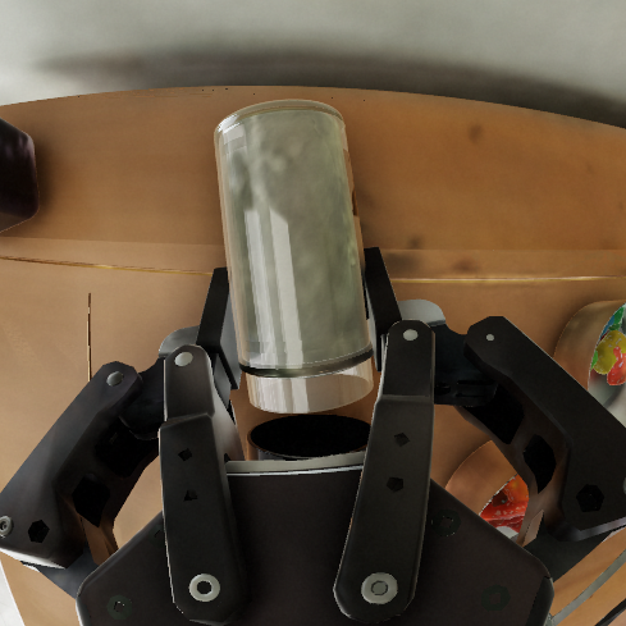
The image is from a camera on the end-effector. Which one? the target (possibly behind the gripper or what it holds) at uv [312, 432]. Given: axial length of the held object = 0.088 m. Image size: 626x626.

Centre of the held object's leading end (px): (311, 390)
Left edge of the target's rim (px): (250, 432)
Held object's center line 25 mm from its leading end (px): (302, 316)
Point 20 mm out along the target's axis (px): (311, 377)
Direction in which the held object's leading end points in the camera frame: [0.12, 0.99, -0.11]
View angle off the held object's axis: 72°
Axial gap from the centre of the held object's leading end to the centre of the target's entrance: 0.0163 m
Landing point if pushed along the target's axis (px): (312, 436)
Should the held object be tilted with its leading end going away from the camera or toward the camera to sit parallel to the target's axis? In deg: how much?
Toward, 3°
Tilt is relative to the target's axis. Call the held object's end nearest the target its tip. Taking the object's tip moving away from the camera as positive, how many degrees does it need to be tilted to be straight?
-3°
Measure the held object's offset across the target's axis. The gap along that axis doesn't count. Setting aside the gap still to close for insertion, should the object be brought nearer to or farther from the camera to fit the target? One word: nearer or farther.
farther
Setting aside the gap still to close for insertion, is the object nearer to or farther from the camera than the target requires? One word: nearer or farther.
nearer
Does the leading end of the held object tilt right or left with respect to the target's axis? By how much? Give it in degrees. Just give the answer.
Right, 5°
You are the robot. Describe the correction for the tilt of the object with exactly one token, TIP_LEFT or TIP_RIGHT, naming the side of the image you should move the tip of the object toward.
TIP_LEFT
